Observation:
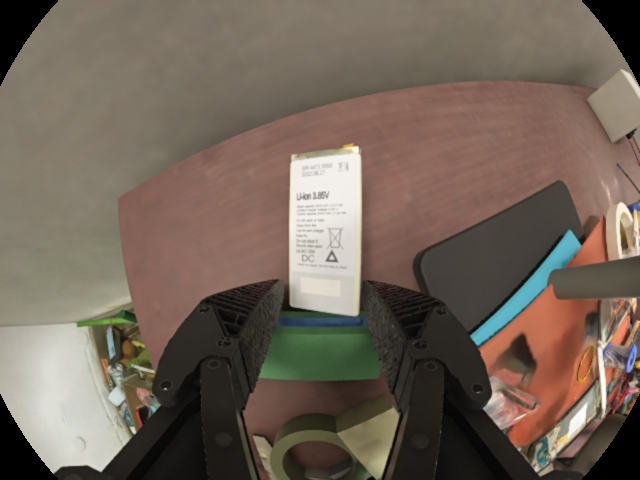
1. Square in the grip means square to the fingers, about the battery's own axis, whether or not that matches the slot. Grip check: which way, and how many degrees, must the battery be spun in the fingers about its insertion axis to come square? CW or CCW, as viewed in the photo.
CCW 24°
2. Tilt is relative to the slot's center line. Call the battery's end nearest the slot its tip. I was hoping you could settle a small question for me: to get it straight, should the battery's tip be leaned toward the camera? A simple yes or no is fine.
No
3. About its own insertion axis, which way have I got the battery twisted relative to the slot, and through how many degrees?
Clockwise, through 24 degrees.
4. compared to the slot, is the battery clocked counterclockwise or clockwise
clockwise
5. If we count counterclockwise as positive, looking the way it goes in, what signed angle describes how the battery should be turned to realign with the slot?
24°
